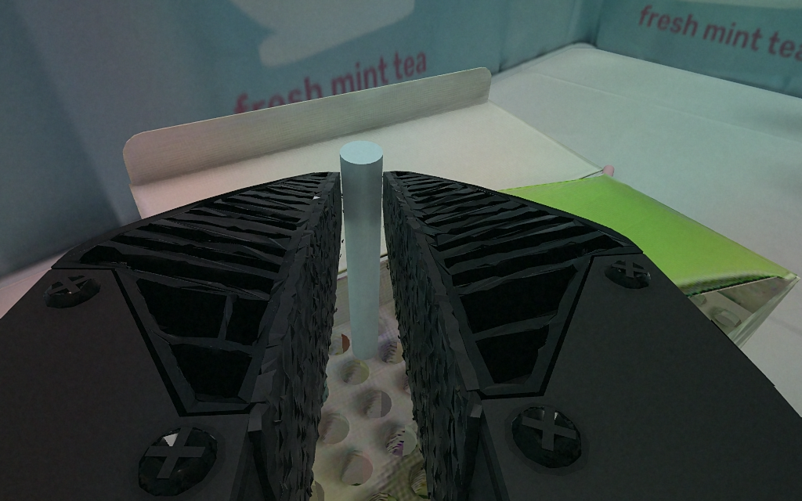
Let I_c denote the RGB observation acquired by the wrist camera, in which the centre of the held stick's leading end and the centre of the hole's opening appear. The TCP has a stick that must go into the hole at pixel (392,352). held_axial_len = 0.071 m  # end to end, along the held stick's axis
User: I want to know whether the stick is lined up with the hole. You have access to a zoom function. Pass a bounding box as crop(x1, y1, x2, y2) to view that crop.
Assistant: crop(290, 250, 450, 410)
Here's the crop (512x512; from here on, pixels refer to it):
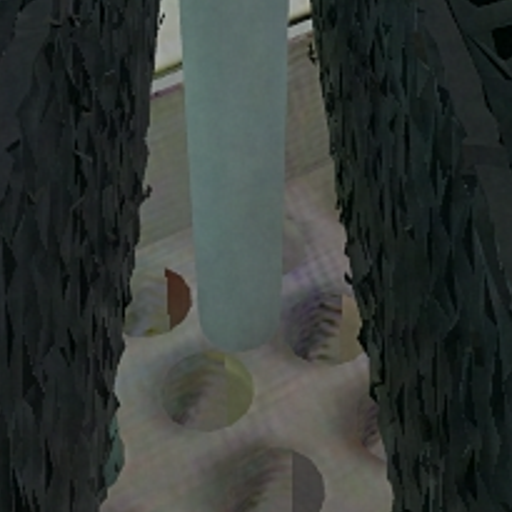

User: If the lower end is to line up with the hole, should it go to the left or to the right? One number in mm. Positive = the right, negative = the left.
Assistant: 8.7

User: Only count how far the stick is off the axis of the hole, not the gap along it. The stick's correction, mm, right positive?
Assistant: 8.7 mm

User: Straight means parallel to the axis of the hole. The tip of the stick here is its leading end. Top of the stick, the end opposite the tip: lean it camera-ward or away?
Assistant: Away

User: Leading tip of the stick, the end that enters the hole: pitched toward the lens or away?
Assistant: Away

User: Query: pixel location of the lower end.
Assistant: (240, 319)

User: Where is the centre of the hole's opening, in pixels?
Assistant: (328, 328)

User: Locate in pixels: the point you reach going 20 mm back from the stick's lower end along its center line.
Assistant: (237, 191)

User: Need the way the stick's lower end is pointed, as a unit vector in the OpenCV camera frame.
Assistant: [-0.05, 0.71, 0.70]

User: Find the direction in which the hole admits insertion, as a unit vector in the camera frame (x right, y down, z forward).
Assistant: [-0.04, 0.77, 0.64]

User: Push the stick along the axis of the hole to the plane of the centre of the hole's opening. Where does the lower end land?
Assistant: (240, 334)

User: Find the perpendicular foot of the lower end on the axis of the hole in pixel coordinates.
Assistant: (329, 313)
